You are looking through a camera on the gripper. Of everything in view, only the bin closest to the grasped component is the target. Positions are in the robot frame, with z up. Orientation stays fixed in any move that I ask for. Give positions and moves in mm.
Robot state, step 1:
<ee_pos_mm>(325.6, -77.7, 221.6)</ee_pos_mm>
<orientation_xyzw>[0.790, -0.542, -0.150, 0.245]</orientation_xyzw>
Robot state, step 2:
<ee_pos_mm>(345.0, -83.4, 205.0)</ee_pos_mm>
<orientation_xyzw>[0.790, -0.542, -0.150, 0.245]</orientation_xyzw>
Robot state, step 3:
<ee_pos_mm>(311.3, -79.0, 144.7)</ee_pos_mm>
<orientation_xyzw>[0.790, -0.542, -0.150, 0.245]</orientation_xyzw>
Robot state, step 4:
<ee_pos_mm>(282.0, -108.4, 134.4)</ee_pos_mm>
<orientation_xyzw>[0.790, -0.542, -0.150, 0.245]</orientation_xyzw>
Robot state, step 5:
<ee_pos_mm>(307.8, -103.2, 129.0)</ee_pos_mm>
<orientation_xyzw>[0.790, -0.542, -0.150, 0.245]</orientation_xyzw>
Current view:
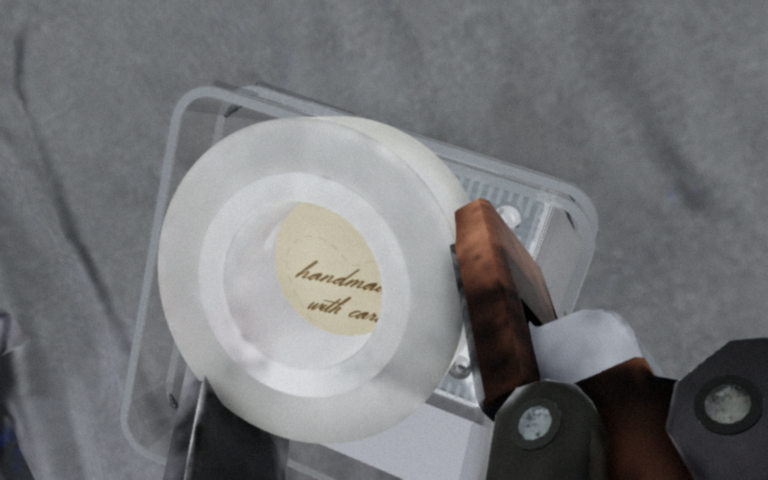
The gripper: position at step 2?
(345.0, -83.4, 205.0)

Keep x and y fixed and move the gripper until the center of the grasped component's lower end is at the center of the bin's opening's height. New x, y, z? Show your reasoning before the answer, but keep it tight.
Now at (307.8, -103.2, 129.0)
Move by (0.0, 0.0, -27.8)
x: 307.8 + 0.0 = 307.8
y: -103.2 + 0.0 = -103.2
z: 129.0 - 27.8 = 101.2
So: (307.8, -103.2, 101.2)

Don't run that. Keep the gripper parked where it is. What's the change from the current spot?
(0.0, 0.0, 0.0)
